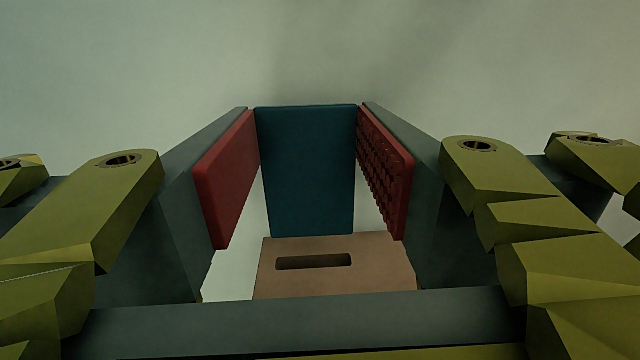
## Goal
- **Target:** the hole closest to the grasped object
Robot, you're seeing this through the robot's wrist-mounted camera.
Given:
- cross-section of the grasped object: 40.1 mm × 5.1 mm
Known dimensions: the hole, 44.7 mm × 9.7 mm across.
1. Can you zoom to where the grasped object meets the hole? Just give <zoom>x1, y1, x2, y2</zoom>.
<zoom>190, 80, 470, 360</zoom>
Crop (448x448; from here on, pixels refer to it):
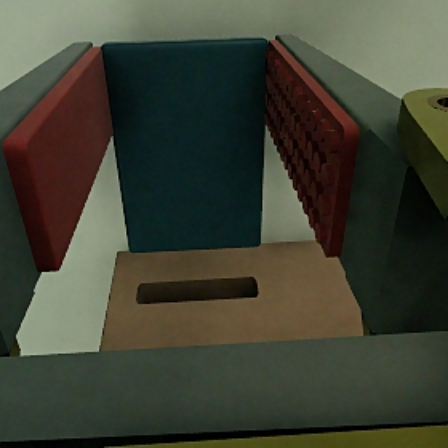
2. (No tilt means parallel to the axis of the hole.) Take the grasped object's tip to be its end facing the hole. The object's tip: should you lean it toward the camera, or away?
away
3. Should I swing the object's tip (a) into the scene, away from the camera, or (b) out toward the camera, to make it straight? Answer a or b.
a
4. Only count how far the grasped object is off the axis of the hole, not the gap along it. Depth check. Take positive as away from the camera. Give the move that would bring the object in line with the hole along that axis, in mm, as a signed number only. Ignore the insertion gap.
+10.2
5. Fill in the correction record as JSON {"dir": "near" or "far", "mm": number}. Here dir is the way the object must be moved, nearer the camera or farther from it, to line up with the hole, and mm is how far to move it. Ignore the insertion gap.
{"dir": "far", "mm": 10.2}
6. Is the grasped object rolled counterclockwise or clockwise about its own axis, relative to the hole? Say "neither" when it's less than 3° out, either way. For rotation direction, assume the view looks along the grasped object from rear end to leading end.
neither
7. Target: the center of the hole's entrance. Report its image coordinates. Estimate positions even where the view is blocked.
(197,290)
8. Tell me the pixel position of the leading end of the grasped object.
(195,246)
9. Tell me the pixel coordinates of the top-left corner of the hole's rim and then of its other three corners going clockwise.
(137,283), (255,276), (259,297), (135,304)
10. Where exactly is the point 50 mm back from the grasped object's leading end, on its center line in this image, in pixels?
(187,89)
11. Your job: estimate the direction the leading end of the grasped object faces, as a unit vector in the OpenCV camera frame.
[0.03, 0.89, 0.45]
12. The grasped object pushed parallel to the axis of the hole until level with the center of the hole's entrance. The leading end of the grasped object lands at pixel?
(199,313)
